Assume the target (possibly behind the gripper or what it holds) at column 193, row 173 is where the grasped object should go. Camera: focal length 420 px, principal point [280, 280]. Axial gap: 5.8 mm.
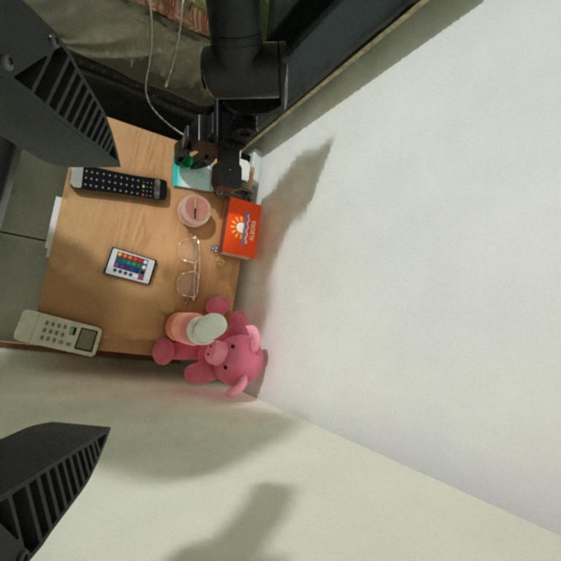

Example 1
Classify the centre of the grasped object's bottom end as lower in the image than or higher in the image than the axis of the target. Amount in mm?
Unclear from this view: somewhere between 26 mm higher and 16 mm higher. A closer look or another angle would help.

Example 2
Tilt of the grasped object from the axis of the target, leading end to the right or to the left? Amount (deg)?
Hard to tell from this view: somewhere between 26 degrees left and 10 degrees right. I'd look again from closer, or from another side.
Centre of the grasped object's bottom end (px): [183, 162]
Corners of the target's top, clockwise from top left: [173, 154], [213, 162], [212, 191], [172, 185]
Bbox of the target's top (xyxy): [172, 154, 213, 191]
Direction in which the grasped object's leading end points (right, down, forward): [-0.61, 0.05, 0.79]
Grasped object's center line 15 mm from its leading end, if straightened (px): [185, 160]
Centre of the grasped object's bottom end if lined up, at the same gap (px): [194, 172]
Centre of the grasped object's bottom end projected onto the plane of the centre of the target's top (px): [183, 163]
